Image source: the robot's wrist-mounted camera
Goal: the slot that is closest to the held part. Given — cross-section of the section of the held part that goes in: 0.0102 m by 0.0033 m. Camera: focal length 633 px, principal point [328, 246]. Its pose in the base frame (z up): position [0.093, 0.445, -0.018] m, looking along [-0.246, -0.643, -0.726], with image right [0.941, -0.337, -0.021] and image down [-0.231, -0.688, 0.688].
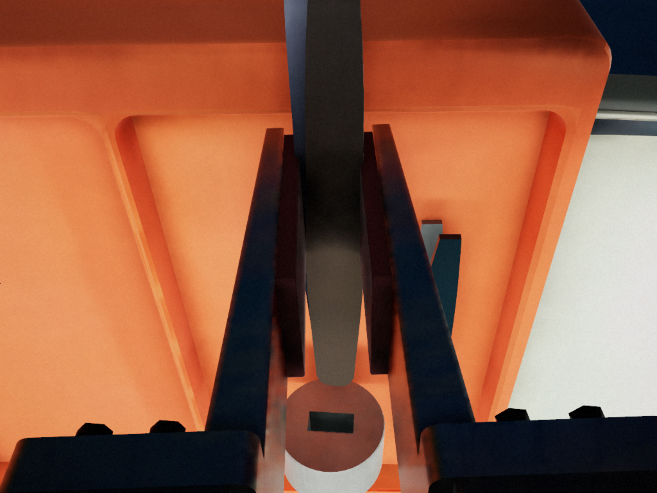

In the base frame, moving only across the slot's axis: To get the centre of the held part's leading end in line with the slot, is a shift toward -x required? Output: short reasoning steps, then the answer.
Move to the right ≈ -1.7 mm, along [0.95, -0.32, -0.04]
Move further from the camera ≈ 1.5 mm, along [-0.04, 0.01, -1.00]
x: -1.7 × 0.95 + 1.5 × -0.04 = -1.7 mm
=> yes
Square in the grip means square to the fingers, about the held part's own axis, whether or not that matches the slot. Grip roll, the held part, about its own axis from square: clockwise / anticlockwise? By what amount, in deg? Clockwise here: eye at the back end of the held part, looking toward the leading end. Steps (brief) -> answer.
Across its leading end, its midline runs from [321, 379] to [350, 381]
Square in the fingers, that would run from [321, 380] to [350, 379]
So it's rolled about 6° clockwise
=> clockwise, 6 deg
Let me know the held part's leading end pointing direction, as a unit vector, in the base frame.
[-0.31, -0.95, -0.03]
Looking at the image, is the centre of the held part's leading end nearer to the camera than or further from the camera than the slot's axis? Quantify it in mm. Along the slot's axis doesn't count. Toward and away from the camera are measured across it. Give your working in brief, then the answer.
Leading end at [335, 380], slot at [330, 422]
Gap along the axis ≈ 23.1 mm
Pushed straight in, it lands at [336, 426]
Its miss has a component of 4.6 px nearer to the camera
Scale that way ≈ 3.06 px/mm
Offset = 4.6 / 3.06 = 1.5 mm
=> nearer, 1.5 mm
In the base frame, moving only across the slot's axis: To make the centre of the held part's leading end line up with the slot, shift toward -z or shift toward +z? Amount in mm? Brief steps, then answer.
Move to the right ≈ -1.7 mm, along [0.95, -0.32, -0.04]
Move further from the camera ≈ 1.5 mm, along [-0.04, 0.01, -1.00]
z: -1.7 × -0.04 + 1.5 × -1.0 = -1.4 mm
=> -z, 1.4 mm
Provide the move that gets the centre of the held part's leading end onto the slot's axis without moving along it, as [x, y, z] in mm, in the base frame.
[-1.7, 0.6, -1.5]
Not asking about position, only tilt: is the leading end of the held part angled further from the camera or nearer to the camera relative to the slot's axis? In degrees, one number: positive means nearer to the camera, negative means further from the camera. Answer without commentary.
-2
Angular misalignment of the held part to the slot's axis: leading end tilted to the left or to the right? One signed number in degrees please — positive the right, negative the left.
0
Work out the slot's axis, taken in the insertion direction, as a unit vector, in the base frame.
[-0.32, -0.95, 0.00]
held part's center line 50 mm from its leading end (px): [331, 248]
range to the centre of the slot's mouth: 19.2 cm
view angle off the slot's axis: 31 deg
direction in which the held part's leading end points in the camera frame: [0.03, 0.71, 0.71]
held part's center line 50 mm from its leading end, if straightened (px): [332, 243]
